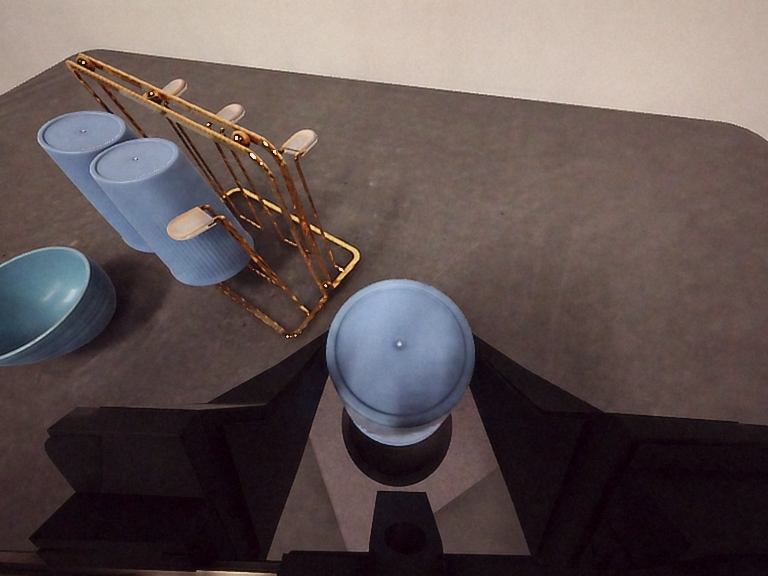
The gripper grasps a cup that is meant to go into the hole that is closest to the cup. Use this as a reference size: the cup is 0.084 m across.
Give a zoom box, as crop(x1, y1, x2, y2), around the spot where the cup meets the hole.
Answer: crop(240, 236, 580, 576)
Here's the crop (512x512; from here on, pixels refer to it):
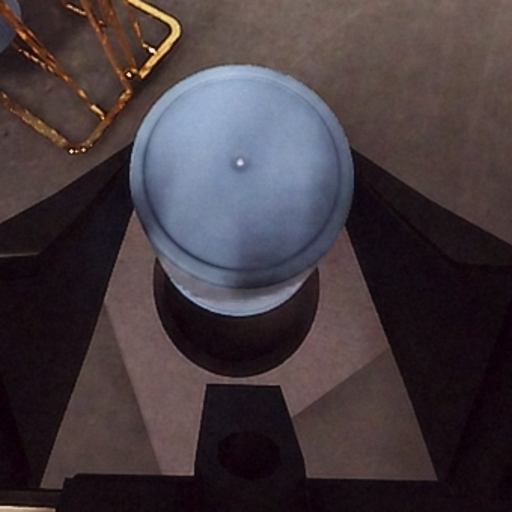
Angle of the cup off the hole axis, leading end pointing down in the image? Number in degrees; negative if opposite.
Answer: -0.7
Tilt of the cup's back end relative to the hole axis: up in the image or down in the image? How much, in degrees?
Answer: down, 0.7 degrees
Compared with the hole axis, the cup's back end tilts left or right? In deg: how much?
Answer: left, 0.4 degrees
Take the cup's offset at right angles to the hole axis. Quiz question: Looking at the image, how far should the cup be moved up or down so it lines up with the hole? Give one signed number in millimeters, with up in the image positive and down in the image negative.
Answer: -25.2 mm
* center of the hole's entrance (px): (235, 274)
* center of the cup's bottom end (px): (236, 217)
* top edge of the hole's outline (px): (233, 189)
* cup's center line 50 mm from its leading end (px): (237, 200)
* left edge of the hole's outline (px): (153, 274)
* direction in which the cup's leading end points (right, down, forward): [0.04, 0.45, 0.89]
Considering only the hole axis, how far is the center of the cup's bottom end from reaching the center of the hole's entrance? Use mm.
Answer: Unclear from nearly end-on: probably 14 to 37 mm. A look from the side would settle it.
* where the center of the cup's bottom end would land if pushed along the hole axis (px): (235, 222)
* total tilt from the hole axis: 0.8 degrees
